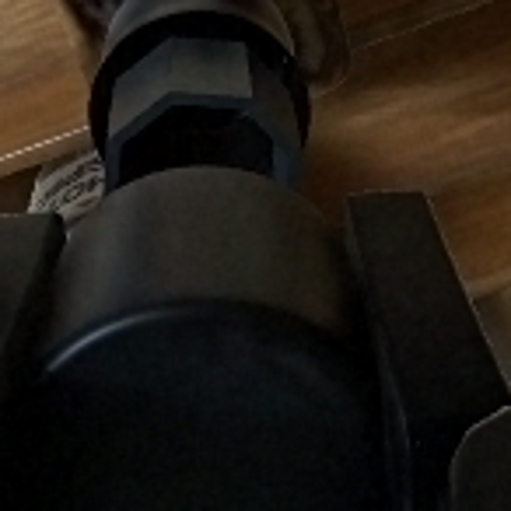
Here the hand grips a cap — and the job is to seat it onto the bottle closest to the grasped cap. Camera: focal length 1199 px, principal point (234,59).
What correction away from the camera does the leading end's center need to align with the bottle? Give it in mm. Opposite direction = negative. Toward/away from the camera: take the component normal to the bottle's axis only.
2
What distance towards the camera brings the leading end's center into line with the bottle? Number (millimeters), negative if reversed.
-2
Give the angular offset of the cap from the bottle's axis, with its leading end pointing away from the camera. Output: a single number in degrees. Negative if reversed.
0
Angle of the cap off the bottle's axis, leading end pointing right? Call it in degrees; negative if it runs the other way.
1
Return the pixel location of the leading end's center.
(205,303)
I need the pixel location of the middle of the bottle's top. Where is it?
(202,184)
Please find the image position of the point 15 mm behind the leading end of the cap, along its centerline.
(204,419)
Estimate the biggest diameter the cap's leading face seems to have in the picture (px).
308
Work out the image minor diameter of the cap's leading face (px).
260
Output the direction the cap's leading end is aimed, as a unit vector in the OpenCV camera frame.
[-0.02, -0.37, 0.93]
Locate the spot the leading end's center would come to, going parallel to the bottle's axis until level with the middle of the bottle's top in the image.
(201,170)
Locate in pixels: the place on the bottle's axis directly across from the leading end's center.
(205,319)
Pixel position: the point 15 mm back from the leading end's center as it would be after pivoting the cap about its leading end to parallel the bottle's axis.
(208,418)
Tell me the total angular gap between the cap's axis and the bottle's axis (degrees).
1
